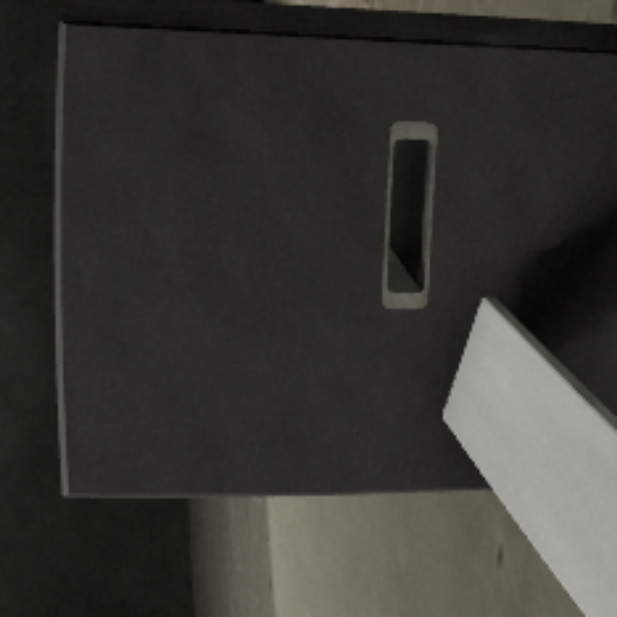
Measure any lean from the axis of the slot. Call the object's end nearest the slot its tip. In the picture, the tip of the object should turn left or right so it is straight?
right
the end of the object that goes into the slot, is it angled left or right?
left
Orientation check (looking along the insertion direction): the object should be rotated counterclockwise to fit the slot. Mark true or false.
True
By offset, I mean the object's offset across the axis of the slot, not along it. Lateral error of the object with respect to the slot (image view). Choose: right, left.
Right
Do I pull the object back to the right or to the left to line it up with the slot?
left
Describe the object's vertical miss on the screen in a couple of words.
Too far down
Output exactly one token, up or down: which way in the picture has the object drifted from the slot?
down
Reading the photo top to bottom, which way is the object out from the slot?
Toward the bottom
